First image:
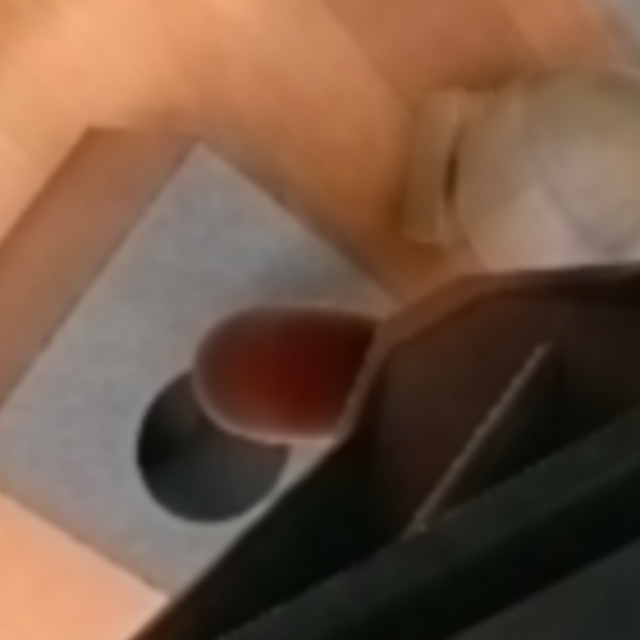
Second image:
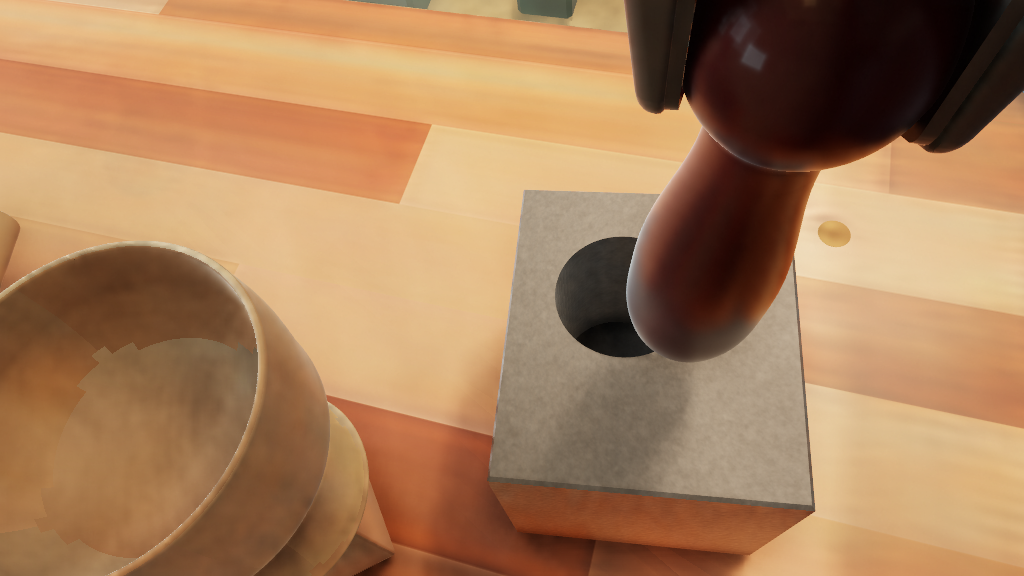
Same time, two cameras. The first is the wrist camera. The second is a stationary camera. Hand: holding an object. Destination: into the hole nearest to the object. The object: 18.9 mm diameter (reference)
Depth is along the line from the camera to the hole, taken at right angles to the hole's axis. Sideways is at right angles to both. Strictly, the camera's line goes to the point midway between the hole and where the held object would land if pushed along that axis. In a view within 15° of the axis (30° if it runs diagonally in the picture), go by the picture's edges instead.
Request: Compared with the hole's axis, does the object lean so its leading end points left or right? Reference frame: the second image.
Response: left
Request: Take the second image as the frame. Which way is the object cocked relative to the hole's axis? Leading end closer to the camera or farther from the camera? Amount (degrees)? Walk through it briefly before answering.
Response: Leading end at (685, 309)
50 mm back along its center line: (764, 137)
If it were straight, that would be at (748, 67)
The difference has a component of 63.3 px closer to the camera
At about 8.63 px/mm, that's 63.3 / 8.63 = 7.3 mm
Its rear end leans asin(7.3 / 50) = 8° that way, so its leading end points farther from the camera
Final answer: 8° farther
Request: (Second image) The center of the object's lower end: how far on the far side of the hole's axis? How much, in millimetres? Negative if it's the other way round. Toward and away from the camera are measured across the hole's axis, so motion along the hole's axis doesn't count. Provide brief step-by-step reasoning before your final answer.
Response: The second image: leading end at (685, 309), hole at (622, 294)
The first image: leading end at (245, 371), hole at (216, 444)
Let g be the gap along the axis, d the offset away from the second image's camera, and s the offset to the right in the second image
s ≈ 10.4 mm
In the second image it looks -1.6 mm out along the axis: 0.46 g + 0.89 d - 0.08 s = -1.6
In the first image it looks -1.1 mm out along the axis: 0.41 g - 0.23 d - 0.88 s = -1.1
Solving: g = 14.8 mm, d = -8.5 mm
Final answer: -8.5
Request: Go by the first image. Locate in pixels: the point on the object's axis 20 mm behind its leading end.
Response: (315, 373)
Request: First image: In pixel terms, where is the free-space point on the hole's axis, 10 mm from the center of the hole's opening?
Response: (241, 456)
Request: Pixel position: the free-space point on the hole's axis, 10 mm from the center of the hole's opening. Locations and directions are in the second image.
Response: (624, 267)
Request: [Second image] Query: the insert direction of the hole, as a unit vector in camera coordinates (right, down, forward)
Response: [0.10, 0.46, 0.88]
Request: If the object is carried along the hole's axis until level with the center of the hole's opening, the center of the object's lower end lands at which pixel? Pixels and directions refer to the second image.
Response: (675, 347)
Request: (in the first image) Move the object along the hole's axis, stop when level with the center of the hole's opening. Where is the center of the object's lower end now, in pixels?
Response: (206, 356)
